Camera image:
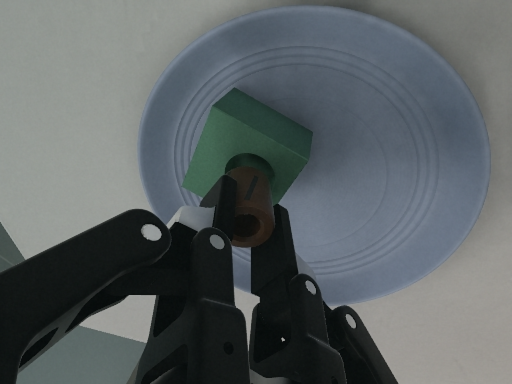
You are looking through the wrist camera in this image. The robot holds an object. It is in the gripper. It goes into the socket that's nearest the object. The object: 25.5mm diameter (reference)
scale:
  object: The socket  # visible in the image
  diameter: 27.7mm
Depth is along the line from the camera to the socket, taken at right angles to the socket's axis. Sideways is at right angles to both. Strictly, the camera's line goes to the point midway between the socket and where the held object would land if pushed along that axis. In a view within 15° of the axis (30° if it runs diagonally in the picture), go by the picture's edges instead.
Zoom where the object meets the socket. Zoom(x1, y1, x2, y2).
zoom(200, 100, 340, 240)
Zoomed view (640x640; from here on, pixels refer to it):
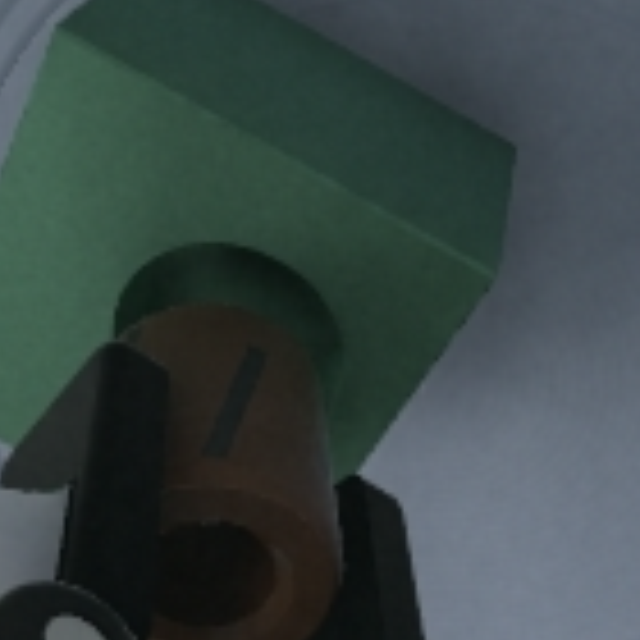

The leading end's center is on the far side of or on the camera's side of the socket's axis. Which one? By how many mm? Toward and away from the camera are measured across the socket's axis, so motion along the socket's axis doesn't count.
Far side, 1.6 mm

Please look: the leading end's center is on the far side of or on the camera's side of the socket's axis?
Far side

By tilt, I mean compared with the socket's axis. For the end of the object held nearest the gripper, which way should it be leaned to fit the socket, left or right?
left

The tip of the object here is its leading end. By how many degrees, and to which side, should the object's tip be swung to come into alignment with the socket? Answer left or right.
14 degrees, right
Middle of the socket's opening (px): [226, 351]
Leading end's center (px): [207, 393]
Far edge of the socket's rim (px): [185, 436]
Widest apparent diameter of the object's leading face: 223 px
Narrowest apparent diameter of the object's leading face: 184 px
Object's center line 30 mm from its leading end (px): [206, 575]
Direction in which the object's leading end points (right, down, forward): [-0.03, -0.58, 0.81]
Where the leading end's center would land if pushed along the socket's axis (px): [222, 361]
